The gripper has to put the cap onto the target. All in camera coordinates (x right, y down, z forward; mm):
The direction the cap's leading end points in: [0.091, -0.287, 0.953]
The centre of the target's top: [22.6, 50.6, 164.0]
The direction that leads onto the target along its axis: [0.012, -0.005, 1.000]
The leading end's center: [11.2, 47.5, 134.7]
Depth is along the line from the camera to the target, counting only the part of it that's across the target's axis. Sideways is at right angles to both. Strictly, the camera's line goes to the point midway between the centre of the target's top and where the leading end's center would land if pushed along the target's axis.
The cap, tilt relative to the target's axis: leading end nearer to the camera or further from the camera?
Nearer

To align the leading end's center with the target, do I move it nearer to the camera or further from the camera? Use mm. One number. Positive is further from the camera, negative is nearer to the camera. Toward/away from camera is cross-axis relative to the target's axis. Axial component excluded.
6

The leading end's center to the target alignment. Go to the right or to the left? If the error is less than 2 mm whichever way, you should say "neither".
Right

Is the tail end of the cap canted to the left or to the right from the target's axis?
Left
